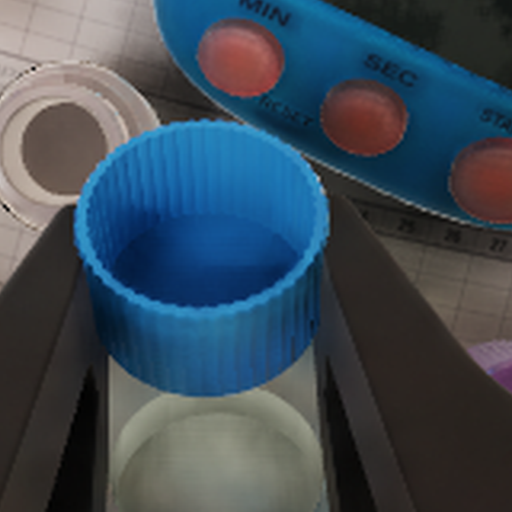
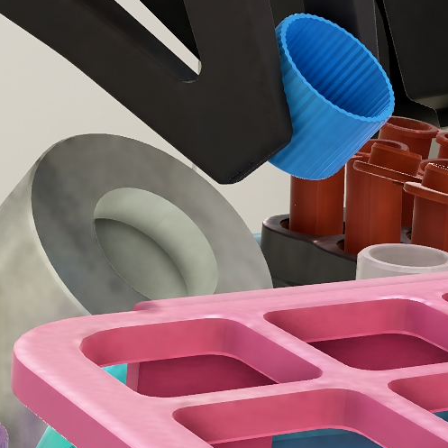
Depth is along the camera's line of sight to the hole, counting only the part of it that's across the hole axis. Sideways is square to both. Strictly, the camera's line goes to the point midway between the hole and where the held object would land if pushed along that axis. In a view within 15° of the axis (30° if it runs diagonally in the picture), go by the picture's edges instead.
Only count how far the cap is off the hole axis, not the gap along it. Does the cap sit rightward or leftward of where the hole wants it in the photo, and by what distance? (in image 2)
Rightward, 2 mm

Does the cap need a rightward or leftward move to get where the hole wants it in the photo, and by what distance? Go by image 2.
Leftward, 2 mm
